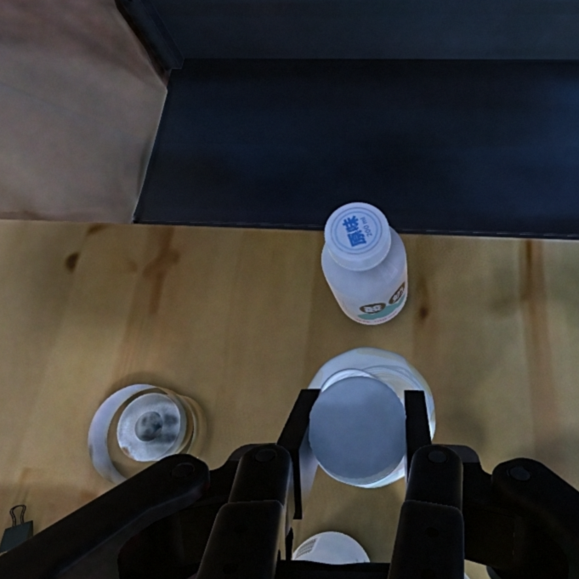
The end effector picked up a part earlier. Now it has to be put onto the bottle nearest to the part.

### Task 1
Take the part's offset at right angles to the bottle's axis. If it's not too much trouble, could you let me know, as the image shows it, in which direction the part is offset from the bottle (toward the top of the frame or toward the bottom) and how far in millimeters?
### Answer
Toward the bottom of the frame, 11.2 mm
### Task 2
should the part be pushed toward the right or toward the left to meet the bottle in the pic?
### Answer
toward the left
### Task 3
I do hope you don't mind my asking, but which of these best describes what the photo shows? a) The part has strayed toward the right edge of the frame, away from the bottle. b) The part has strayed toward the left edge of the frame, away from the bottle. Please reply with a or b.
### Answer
a
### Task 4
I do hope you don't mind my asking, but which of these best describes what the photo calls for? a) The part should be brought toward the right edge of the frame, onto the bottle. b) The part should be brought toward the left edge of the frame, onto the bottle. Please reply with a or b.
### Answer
b
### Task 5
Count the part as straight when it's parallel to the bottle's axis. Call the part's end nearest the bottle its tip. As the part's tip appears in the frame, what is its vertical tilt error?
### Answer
Tip tilted down
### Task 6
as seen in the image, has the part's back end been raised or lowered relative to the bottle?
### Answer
it's been raised.
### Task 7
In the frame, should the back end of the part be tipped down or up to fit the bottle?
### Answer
down
